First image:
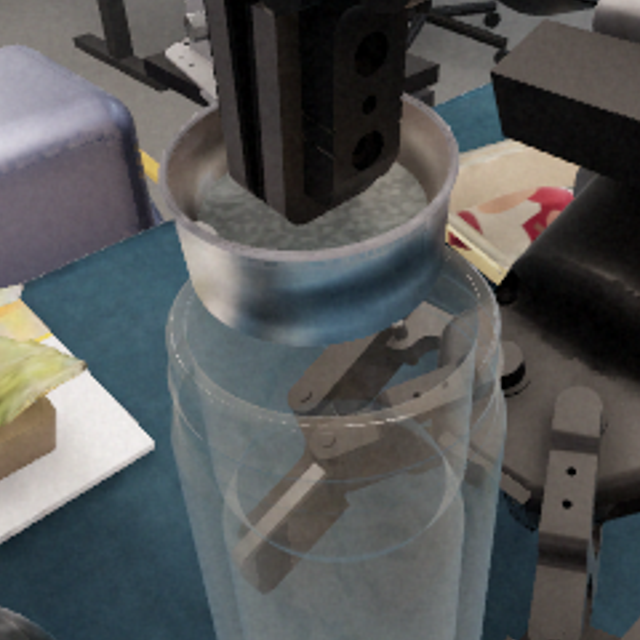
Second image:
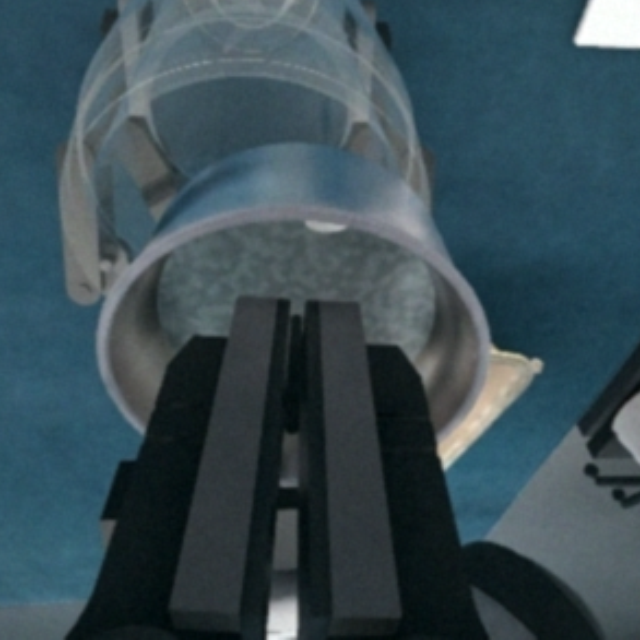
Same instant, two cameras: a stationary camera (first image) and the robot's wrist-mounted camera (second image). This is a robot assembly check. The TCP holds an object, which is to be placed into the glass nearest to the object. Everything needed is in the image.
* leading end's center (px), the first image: [315, 250]
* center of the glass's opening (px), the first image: [331, 307]
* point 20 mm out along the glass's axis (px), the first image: [326, 216]
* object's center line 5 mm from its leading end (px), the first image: [314, 230]
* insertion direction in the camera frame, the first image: [0.05, 0.81, 0.59]
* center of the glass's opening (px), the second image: [252, 237]
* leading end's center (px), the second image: [298, 281]
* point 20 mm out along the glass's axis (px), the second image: [253, 323]
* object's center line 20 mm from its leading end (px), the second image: [294, 369]
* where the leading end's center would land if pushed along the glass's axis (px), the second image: [295, 251]
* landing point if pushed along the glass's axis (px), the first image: [318, 283]
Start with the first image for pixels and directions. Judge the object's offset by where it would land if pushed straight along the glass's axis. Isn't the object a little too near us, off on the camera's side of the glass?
No
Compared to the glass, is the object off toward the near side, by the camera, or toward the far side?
Toward the far side, 7.7 mm.
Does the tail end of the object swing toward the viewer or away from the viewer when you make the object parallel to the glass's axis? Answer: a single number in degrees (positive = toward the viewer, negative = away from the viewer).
-8
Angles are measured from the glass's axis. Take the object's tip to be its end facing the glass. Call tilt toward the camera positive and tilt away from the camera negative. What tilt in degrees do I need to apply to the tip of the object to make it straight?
+8°
